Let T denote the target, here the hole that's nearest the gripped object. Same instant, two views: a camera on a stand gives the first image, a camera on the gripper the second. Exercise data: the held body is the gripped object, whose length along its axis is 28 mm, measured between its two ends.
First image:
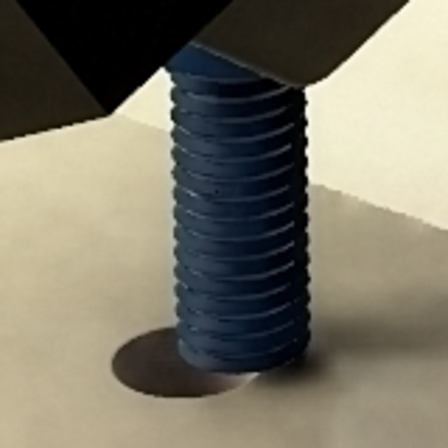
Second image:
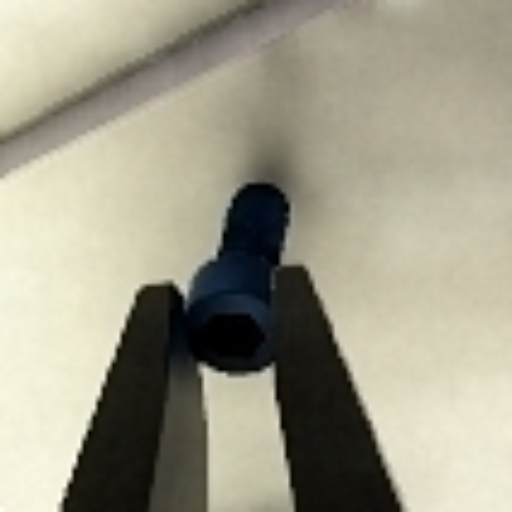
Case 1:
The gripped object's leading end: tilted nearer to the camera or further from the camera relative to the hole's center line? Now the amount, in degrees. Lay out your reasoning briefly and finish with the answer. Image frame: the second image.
Leading end at (260, 206)
20 mm back along its center line: (241, 293)
If it were straight, that would be at (242, 297)
The difference has a component of 3.8 px nearer to the camera
At about 6.42 px/mm, that's 3.8 / 6.42 = 0.6 mm
Its rear end leans asin(0.6 / 20) = 2° that way, so its leading end points further from the camera
=> Further, 2 deg

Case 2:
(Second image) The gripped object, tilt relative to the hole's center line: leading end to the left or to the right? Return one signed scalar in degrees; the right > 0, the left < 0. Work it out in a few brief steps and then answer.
Leading end at (260, 206)
20 mm back along its center line: (241, 293)
If it were straight, that would be at (242, 297)
The difference has a component of 1.8 px to the left
At about 8.24 px/mm, that's 1.8 / 8.24 = 0.2 mm
Its rear end leans asin(0.2 / 20) = 1° that way, so its leading end points to the right
=> +1

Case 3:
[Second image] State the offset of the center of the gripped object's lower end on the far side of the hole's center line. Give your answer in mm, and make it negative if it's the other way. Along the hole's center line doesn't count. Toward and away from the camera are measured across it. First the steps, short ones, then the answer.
The second image: leading end at (260, 206), hole at (256, 223)
The first image: leading end at (243, 343), hole at (188, 359)
Let g be the gap along the axis, d the offset away from the second image's camera, and s the offset to the right in the second image
s ≈ 0.0 mm
In the second image it looks -2.4 mm out along the axis: 0.57 g + 0.82 d = -2.4
In the first image it looks 0.8 mm out along the axis: 0.88 g - 0.05 d - 0.47 s = 0.8
Solving: g = 0.7 mm, d = -3.4 mm
=> -3.4
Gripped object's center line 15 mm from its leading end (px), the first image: (239, 118)
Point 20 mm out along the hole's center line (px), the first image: (171, 60)
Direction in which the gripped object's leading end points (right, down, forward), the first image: [0.00, 0.91, 0.40]
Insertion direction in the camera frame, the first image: [0.03, 0.91, 0.42]
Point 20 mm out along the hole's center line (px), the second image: (239, 314)
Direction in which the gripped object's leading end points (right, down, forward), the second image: [0.10, -0.54, 0.83]
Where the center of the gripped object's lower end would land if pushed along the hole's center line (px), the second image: (261, 203)
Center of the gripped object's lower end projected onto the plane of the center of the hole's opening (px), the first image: (244, 353)
